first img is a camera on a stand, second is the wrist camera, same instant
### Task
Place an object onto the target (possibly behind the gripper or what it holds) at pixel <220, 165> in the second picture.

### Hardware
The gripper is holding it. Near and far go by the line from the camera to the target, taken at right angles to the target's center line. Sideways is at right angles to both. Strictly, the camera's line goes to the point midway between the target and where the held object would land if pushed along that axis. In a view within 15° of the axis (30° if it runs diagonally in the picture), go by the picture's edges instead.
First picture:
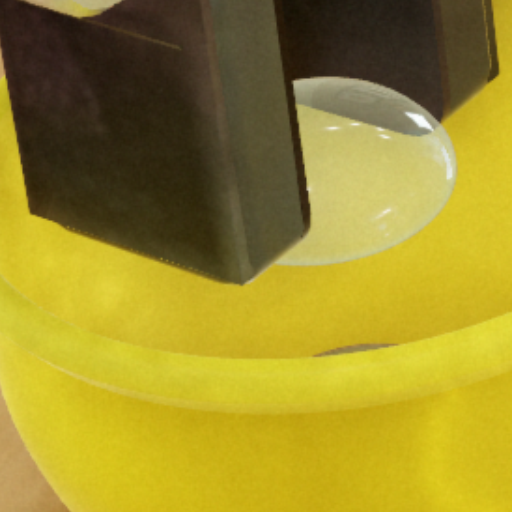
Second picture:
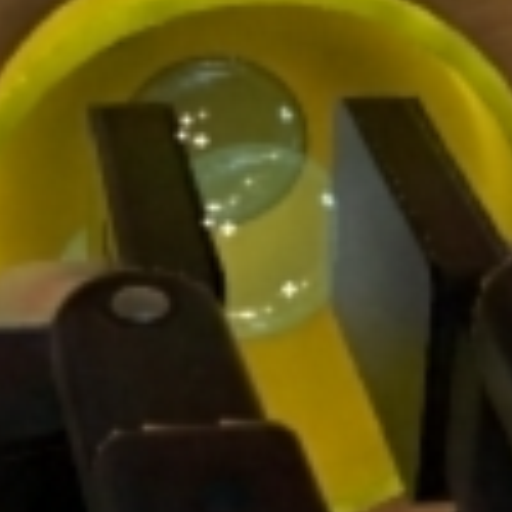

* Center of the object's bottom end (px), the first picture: [321, 204]
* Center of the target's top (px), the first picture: [350, 379]
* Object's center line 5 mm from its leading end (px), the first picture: [315, 148]
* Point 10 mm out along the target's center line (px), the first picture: [332, 271]
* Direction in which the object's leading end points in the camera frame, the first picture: [0.09, 0.81, 0.58]
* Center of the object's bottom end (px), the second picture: [242, 230]
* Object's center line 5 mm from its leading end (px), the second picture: [251, 255]
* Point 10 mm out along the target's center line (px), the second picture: [233, 205]
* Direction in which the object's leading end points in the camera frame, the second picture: [-0.01, -0.43, 0.90]
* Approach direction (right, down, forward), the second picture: [0.02, -0.38, 0.92]
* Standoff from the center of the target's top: 16 mm
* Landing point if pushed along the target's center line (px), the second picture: [221, 164]
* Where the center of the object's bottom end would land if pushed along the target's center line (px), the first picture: [350, 378]

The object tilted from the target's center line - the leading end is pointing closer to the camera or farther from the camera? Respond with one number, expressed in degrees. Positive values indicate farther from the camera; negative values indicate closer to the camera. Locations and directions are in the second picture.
-3

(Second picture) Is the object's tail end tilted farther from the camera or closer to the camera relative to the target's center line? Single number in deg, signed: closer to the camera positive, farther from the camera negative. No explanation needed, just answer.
-3

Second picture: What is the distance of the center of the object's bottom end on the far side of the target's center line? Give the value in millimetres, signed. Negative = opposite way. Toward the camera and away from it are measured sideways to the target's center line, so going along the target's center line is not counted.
0
